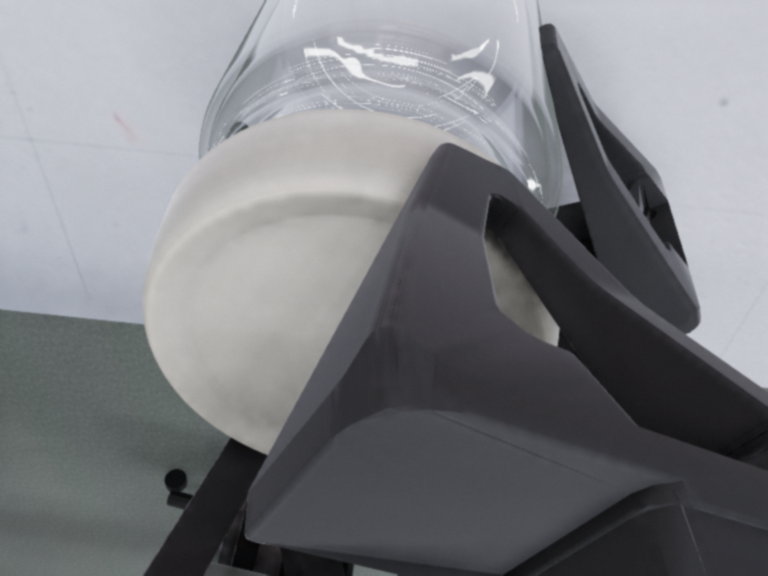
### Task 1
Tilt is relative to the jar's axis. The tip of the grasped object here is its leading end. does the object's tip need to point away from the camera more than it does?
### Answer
no

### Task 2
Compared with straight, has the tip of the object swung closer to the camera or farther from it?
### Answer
farther

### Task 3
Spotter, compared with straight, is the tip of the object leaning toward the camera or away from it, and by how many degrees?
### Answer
Away from the camera, 4.6°

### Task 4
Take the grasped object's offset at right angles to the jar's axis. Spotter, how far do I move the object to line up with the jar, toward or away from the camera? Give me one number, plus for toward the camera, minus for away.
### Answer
+6.7 mm

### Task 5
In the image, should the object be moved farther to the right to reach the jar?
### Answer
Yes
